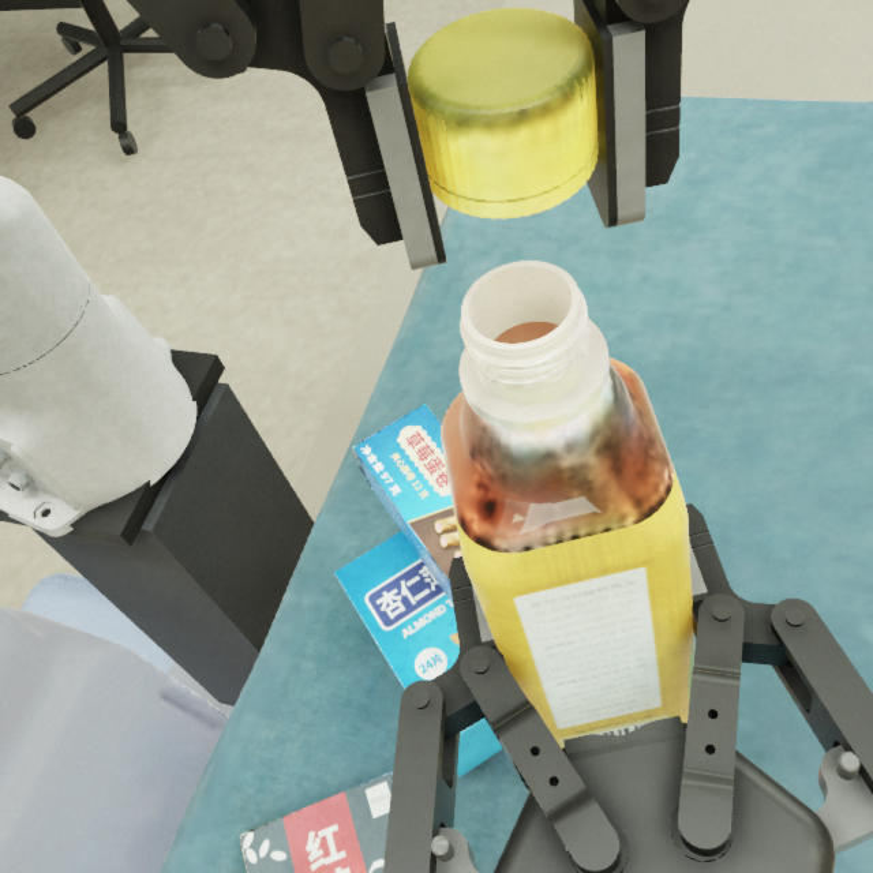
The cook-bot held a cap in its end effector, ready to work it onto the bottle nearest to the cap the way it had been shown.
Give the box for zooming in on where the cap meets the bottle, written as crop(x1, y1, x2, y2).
crop(320, 0, 780, 460)
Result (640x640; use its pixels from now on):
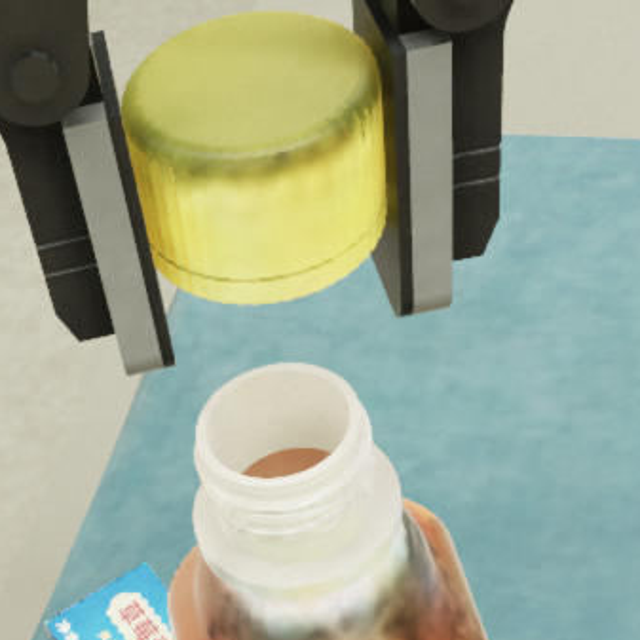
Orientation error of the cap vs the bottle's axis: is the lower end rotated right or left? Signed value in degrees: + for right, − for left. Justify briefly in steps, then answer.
Lower end at (264,225)
20 mm back along its center line: (248,87)
If it were straight, that would be at (238,89)
The difference has a component of 10.2 px right
At about 8.65 px/mm, that's 10.2 / 8.65 = 1.2 mm
Its rear end leans asin(1.2 / 20) = 3° that way, so its lower end points left
Answer: -3
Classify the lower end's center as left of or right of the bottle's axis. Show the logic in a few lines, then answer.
Lower end at (264,225), bottle at (277,422)
Gap along the axis ≈ 35.2 mm
Pushed straight on, it lands at (301,414)
Its miss has a component of 25.7 px right
Scale that way ≈ 6.77 px/mm
Offset = 25.7 / 6.77 = 3.8 mm
Answer: right
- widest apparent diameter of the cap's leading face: 242 px
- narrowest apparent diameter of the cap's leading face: 154 px
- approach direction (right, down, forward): [0.22, 0.58, 0.79]
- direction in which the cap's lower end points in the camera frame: [0.16, 0.58, 0.80]
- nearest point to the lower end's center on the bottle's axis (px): (236,235)
